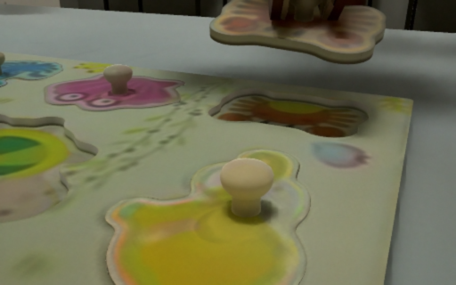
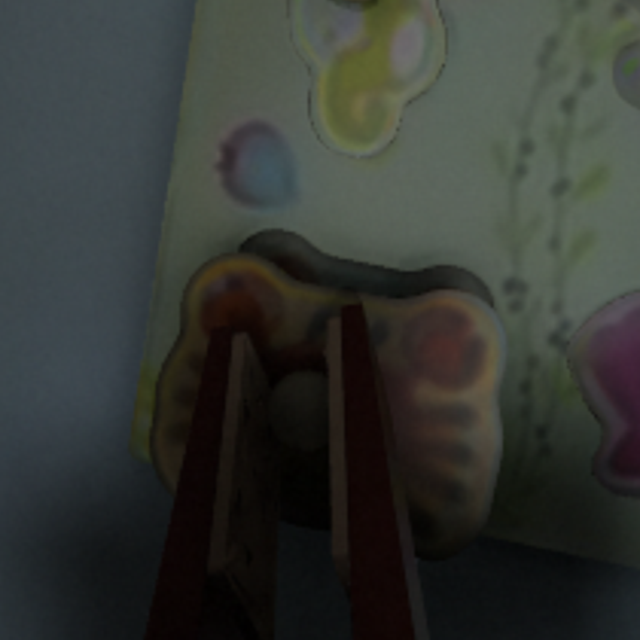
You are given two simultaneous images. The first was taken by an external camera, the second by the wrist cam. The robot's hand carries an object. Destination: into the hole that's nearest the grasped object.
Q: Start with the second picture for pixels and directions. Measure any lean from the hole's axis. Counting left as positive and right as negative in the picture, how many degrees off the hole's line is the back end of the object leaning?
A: 6.5°
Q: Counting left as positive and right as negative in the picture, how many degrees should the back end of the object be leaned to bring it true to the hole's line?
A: -6.5°
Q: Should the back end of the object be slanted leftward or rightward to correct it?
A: It should be slanted rightward.
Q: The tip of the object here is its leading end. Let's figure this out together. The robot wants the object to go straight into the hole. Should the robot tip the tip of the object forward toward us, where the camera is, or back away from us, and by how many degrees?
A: Forward toward us, 12.8 degrees.
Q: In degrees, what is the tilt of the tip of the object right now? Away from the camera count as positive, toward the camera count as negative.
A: +12.8°
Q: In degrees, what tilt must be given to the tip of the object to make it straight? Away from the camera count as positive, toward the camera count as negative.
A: -12.8°
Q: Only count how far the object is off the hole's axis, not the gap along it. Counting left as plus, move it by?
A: -0.9 mm
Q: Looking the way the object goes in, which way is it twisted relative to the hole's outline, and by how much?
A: Counterclockwise, 2.9°
